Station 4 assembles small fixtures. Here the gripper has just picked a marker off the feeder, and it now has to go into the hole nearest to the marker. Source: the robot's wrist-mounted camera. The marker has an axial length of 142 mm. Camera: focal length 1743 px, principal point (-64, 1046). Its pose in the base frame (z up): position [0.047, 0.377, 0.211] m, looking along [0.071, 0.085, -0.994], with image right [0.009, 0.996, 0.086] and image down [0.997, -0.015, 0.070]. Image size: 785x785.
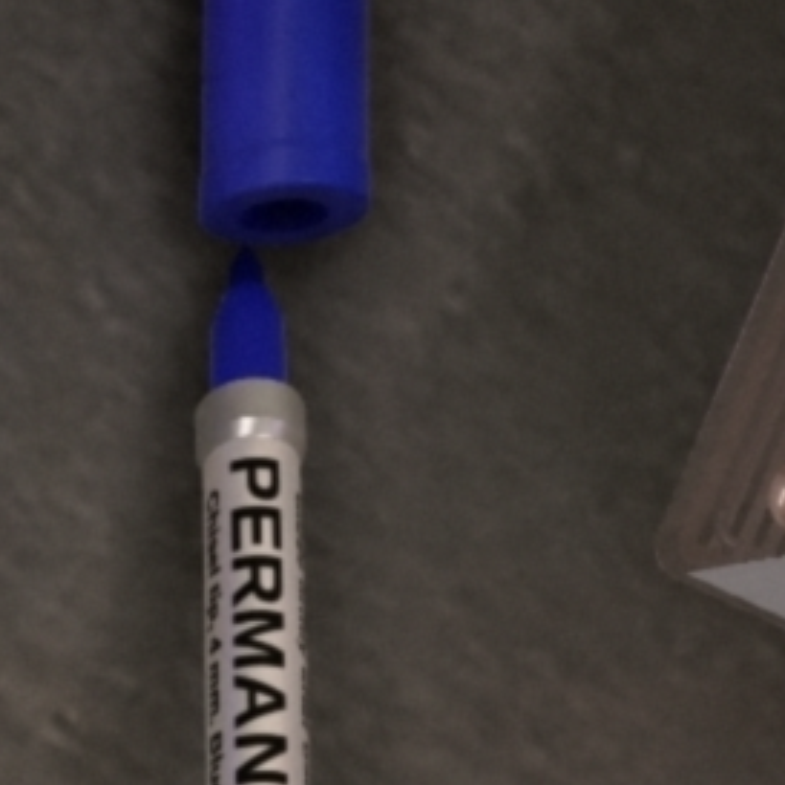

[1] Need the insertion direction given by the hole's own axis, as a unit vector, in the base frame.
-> [-1.00, 0.00, 0.03]
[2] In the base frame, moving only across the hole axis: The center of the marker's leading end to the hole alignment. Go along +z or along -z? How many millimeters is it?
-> 5 mm +z
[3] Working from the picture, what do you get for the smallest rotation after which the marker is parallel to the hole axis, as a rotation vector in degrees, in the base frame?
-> [0, 24, 5]
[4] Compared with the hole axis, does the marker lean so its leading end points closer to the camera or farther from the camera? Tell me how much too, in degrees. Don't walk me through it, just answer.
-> 24° farther
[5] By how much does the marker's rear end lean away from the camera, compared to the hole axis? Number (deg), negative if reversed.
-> -24
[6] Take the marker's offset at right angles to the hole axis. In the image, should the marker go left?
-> No
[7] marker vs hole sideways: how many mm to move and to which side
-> 4 mm, right
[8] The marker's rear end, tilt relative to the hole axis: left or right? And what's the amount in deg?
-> 2° right
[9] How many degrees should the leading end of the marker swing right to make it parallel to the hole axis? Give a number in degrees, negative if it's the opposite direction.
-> 2
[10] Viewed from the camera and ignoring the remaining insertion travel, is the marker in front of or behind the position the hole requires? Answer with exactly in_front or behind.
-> behind
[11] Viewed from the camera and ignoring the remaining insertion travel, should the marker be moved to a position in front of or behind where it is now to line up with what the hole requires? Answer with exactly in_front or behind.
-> in_front
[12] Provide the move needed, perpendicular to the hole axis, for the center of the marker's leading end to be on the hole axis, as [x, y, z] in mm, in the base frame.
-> [0.1, 3.0, 5.0]
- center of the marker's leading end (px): (245, 250)
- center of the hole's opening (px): (283, 216)
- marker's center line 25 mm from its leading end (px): (249, 430)
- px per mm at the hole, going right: 9.0
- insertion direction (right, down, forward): [-0.01, -1.00, -0.10]
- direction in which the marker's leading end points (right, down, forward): [0.04, -0.95, 0.32]
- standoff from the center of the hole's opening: 2 mm
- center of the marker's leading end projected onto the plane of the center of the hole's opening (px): (245, 231)
